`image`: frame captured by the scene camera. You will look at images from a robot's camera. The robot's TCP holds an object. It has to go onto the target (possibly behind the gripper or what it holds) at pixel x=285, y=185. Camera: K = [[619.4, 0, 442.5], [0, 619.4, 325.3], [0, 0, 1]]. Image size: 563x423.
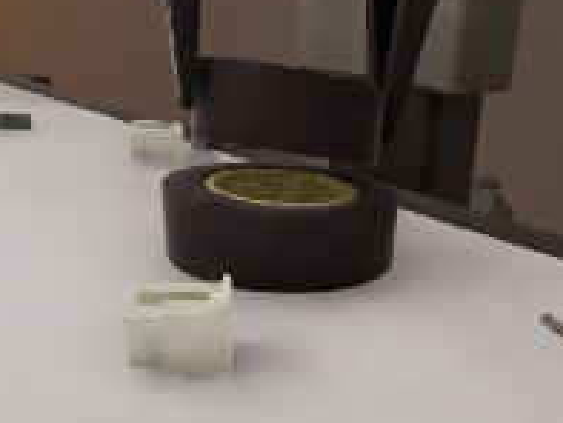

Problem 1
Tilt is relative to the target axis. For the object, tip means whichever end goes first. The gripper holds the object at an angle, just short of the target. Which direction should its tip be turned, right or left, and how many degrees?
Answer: Right, 4 degrees

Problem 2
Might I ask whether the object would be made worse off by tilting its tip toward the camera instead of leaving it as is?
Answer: Yes

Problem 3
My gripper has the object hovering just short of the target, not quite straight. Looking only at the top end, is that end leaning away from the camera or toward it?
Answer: Away from the camera.
